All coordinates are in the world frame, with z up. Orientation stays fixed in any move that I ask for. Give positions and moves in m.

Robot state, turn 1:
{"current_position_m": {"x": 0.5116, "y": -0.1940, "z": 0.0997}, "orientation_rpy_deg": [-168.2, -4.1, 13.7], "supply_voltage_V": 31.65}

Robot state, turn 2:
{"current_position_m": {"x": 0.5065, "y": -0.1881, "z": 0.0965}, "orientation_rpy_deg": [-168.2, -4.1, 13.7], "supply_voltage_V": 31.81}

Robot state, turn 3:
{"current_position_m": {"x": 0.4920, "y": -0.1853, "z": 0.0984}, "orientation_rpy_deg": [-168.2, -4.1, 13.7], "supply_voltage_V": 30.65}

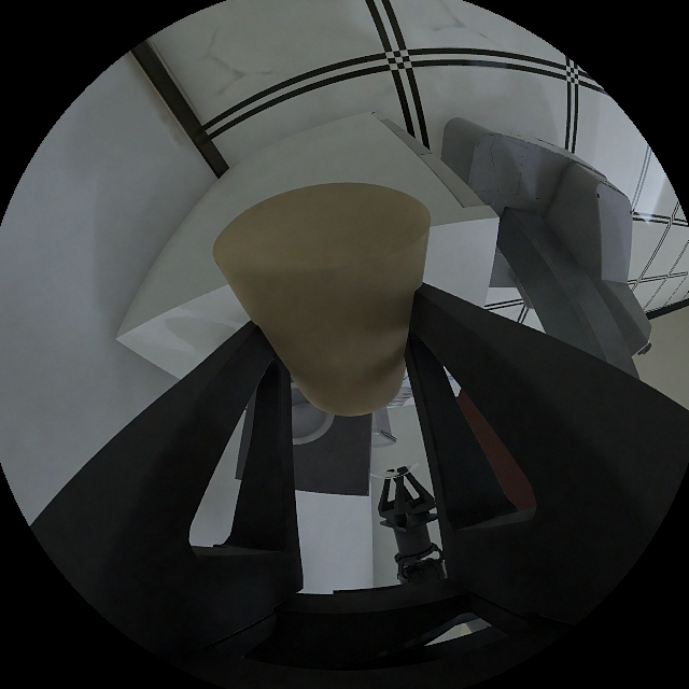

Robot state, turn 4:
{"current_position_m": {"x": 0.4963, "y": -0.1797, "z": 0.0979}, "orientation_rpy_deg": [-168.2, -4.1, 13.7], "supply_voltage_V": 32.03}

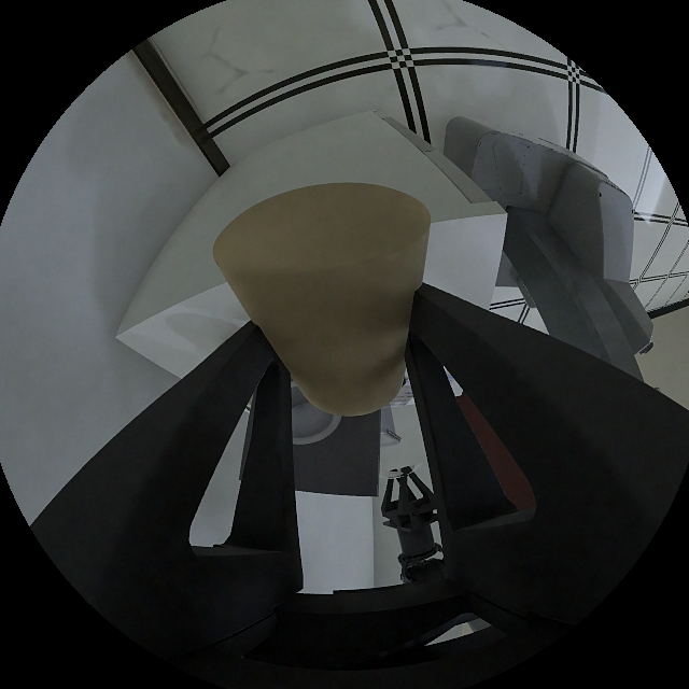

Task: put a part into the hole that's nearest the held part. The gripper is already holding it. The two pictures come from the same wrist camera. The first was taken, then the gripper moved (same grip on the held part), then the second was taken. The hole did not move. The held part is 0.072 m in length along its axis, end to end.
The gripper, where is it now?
{"x": 0.4963, "y": -0.1797, "z": 0.0979}
